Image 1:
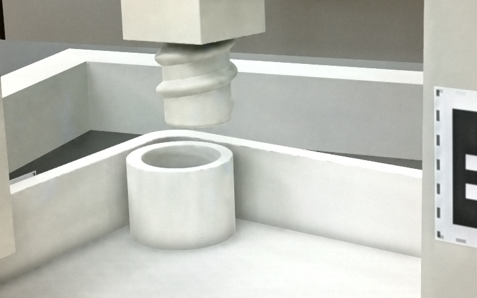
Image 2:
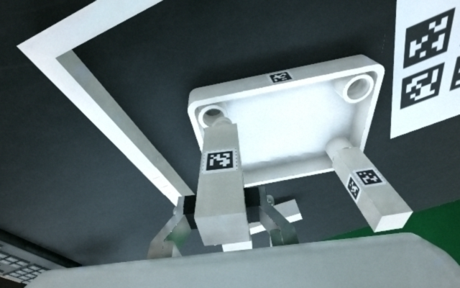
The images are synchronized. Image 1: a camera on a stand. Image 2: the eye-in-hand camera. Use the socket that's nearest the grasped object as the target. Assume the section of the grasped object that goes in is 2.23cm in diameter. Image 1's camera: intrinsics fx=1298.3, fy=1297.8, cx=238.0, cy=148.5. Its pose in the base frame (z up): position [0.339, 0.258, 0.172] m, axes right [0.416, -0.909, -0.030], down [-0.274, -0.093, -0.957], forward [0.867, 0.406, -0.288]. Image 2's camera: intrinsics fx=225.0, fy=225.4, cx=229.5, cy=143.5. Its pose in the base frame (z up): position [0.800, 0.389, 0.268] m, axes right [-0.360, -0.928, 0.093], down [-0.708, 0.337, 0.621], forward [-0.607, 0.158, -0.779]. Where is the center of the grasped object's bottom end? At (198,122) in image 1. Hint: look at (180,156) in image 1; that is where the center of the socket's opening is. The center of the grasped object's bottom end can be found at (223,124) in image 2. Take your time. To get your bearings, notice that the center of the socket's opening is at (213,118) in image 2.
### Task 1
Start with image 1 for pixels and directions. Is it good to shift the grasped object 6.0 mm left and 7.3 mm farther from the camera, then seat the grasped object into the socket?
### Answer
Not yet. Swing the grasped object's back end 5° closer to the camera, pivoting on its leading end. Then make that move, and slide it straight in.
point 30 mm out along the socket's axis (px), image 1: (176,60)
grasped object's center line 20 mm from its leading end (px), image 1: (195,55)
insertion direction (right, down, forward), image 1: [0.03, 0.96, 0.29]
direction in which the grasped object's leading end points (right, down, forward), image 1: [0.04, 0.98, 0.21]
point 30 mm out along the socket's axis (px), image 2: (214,134)
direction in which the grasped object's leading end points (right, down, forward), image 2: [-0.03, -0.58, 0.81]
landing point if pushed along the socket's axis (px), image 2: (222,118)
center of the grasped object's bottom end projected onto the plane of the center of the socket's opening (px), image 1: (200,162)
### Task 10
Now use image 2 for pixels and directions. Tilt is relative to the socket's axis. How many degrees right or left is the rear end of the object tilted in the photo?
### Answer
4° left.
